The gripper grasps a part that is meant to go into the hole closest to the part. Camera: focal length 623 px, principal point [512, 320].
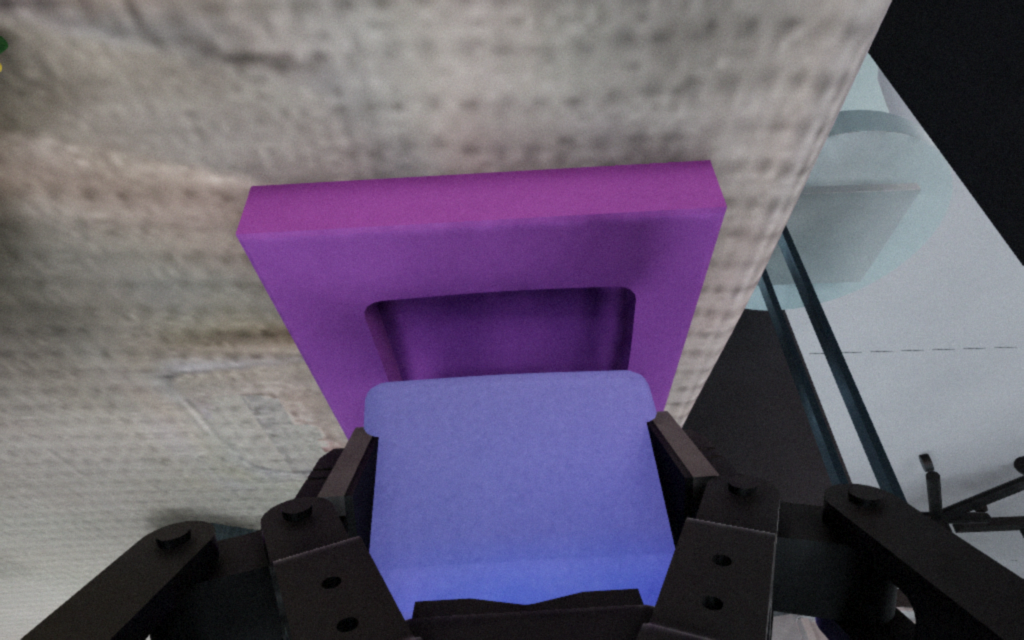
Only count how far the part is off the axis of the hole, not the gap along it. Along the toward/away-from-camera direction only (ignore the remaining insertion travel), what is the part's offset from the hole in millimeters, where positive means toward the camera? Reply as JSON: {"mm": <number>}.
{"mm": -5}
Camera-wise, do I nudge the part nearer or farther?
nearer
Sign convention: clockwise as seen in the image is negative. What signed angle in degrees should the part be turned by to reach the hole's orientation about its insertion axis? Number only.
2.0
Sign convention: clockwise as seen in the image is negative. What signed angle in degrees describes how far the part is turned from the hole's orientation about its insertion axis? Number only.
-2.0
